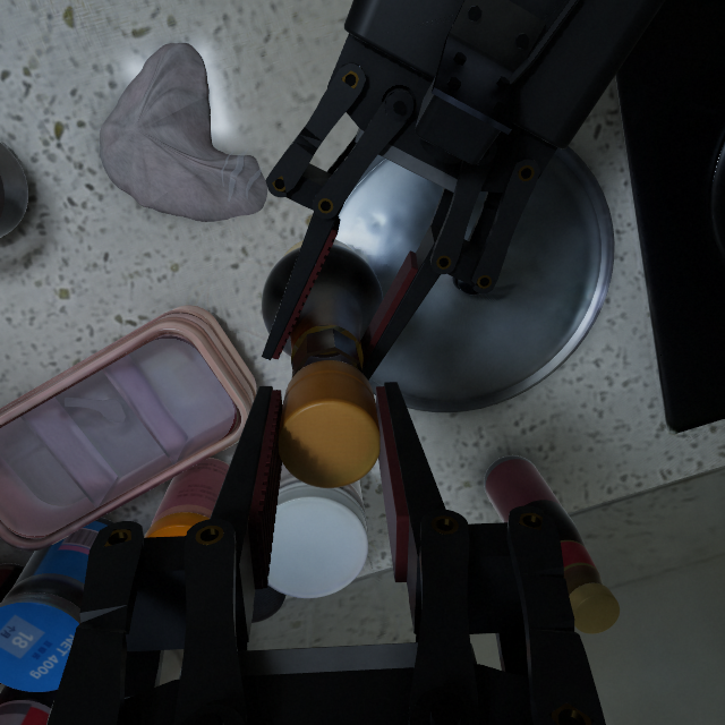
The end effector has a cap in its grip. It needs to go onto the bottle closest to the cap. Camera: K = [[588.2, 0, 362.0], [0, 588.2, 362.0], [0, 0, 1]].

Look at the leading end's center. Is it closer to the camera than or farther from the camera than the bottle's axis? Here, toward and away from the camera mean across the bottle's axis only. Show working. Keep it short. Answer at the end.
Leading end at (329,400), bottle at (329,382)
Gap along the axis ≈ 7.4 mm
Pushed straight on, it lands at (328,393)
Its miss has a component of 10.1 px farther from the camera
Scale that way ≈ 2.46 px/mm
Offset = 10.1 / 2.46 = 4.1 mm
=> Farther
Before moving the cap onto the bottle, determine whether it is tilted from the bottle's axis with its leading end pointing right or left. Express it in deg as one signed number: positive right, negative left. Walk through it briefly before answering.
Leading end at (329,400)
30 mm back along its center line: (329,443)
If it were straight, that would be at (331,434)
The difference has a component of 2.7 px left
At about 3.1 px/mm, that's 2.7 / 3.1 = 0.9 mm
Its rear end leans asin(0.9 / 30) = 2° that way, so its leading end points right
=> +2
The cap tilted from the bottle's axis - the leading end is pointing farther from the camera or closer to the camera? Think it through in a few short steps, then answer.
Leading end at (329,400)
30 mm back along its center line: (329,443)
If it were straight, that would be at (331,434)
The difference has a component of 9.3 px farther from the camera
At about 2.82 px/mm, that's 9.3 / 2.82 = 3.3 mm
Its rear end leans asin(3.3 / 30) = 6° that way, so its leading end points closer to the camera
=> Closer
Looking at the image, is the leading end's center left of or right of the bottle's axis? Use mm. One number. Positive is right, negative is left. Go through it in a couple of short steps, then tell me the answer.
Leading end at (329,400), bottle at (329,382)
Gap along the axis ≈ 7.4 mm
Pushed straight on, it lands at (328,393)
Its miss has a component of 0.8 px left
Scale that way ≈ 2.62 px/mm
Offset = 0.8 / 2.62 = 0.3 mm
=> -0.3
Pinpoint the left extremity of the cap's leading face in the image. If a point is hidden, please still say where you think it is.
(284,402)
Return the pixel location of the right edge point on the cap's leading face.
(373,397)
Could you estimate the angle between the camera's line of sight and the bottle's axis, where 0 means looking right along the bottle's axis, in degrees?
20°
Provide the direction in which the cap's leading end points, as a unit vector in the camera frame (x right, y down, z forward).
[-0.05, -0.41, 0.91]
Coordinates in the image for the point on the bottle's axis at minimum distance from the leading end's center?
(329,389)
